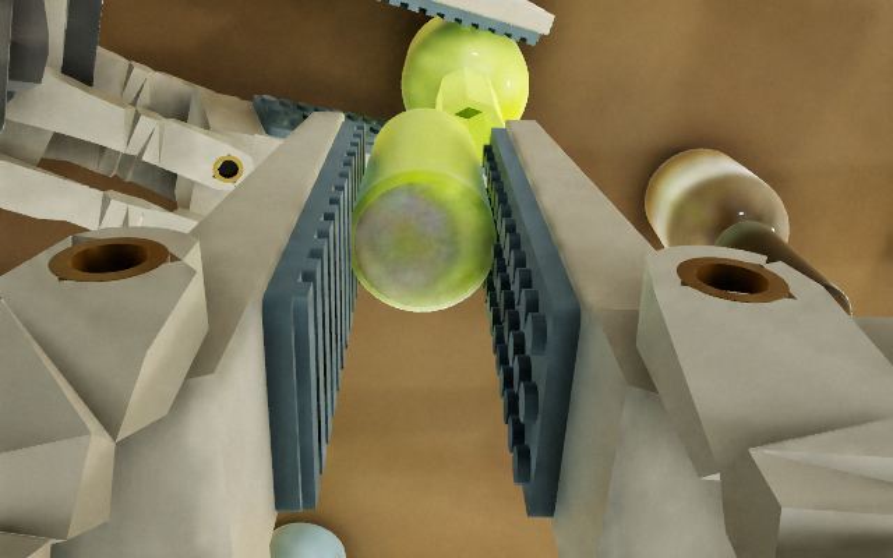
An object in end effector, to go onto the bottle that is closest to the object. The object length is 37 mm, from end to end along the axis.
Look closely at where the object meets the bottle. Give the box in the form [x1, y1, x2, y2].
[330, 70, 560, 300]
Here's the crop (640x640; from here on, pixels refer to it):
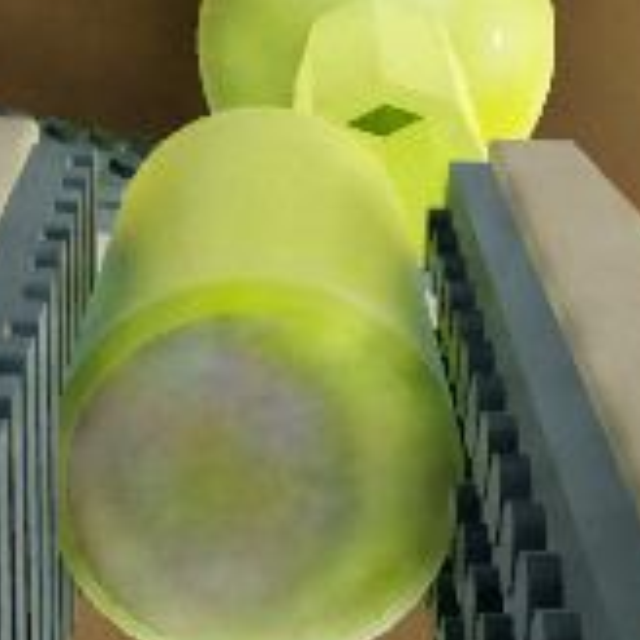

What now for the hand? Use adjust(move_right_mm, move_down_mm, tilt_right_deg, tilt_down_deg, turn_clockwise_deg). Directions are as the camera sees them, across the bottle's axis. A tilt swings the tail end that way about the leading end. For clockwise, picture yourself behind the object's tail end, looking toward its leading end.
adjust(7.8, 0.3, -1, 1, 0)
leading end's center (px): [262, 250]
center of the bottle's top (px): [390, 180]
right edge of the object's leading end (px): [410, 249]
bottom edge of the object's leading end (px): [264, 389]
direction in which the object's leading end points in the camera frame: [-0.02, -0.42, 0.91]
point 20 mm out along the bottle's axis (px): [402, 270]
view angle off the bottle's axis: 14 degrees

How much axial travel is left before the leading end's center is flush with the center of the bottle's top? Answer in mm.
Can't tell exactly when looking along the axis: probably 7 to 22 mm. A side view would settle it.
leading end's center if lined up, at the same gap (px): [399, 254]
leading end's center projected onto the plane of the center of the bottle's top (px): [268, 176]
